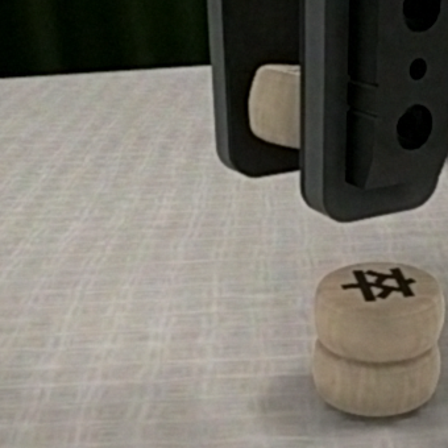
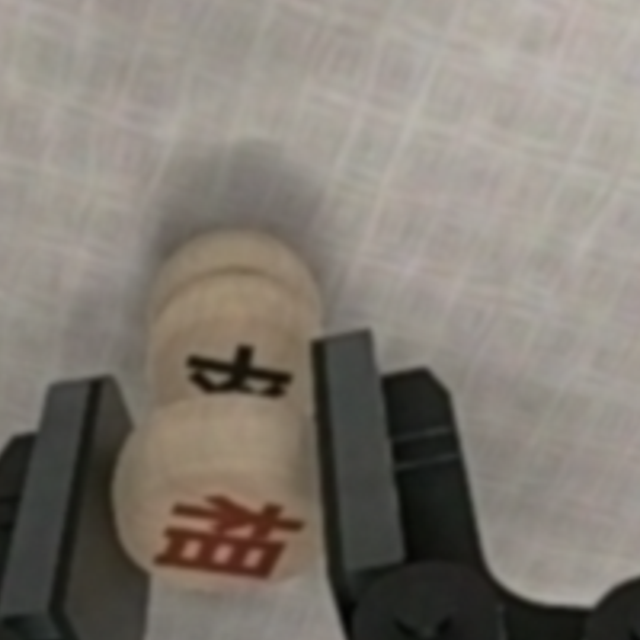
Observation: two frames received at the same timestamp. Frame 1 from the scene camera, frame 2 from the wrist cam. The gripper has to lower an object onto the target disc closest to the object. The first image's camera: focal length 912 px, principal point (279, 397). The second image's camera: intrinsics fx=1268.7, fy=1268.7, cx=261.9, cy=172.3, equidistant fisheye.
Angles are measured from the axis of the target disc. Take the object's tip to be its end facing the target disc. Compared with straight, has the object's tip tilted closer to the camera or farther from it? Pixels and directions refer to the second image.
Closer to the camera.
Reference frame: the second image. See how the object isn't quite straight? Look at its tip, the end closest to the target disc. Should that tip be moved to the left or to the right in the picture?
Right
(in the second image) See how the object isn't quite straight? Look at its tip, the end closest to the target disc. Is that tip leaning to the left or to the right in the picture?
Left
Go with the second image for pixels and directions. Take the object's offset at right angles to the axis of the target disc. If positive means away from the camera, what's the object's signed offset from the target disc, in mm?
-10.8 mm
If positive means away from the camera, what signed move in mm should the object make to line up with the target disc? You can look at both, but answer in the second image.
+10.8 mm
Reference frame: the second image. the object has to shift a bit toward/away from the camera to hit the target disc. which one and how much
away, 10.8 mm
